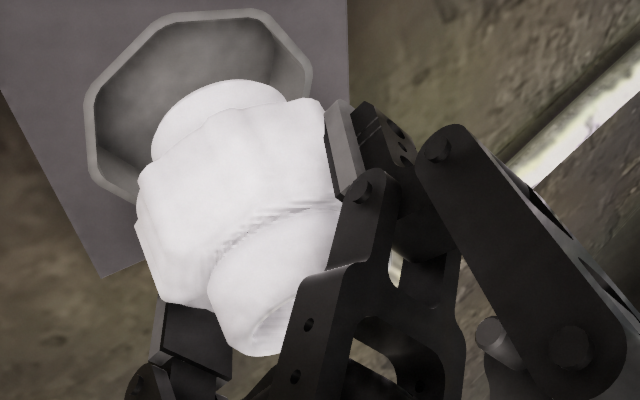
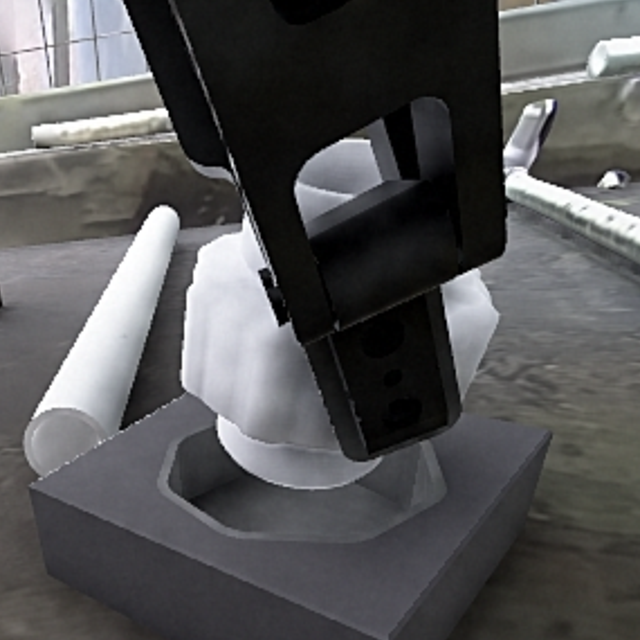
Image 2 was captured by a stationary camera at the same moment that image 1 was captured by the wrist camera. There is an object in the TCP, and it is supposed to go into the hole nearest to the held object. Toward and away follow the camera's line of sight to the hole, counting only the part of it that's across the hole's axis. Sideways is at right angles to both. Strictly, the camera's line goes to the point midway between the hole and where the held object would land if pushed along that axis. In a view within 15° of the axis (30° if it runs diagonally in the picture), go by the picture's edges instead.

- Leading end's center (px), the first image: (219, 128)
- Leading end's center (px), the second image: (297, 440)
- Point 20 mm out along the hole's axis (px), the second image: (297, 393)
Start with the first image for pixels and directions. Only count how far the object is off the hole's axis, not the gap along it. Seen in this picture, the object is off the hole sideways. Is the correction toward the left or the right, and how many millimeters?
Toward the left, 1.8 mm
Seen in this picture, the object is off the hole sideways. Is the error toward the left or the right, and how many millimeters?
Toward the right, 1.8 mm
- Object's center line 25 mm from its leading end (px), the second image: (318, 355)
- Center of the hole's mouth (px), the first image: (206, 120)
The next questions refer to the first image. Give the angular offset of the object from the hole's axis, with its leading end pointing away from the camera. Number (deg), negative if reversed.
-10
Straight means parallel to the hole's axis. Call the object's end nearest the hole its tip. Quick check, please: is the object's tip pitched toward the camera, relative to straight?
Yes
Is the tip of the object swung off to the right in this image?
Yes.
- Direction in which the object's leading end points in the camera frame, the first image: [-0.43, -0.77, 0.47]
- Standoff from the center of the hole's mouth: 6.0 mm
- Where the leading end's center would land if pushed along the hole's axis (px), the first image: (211, 117)
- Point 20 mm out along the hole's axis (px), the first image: (232, 159)
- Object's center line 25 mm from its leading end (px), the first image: (250, 193)
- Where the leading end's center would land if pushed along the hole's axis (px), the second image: (296, 460)
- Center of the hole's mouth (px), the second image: (294, 463)
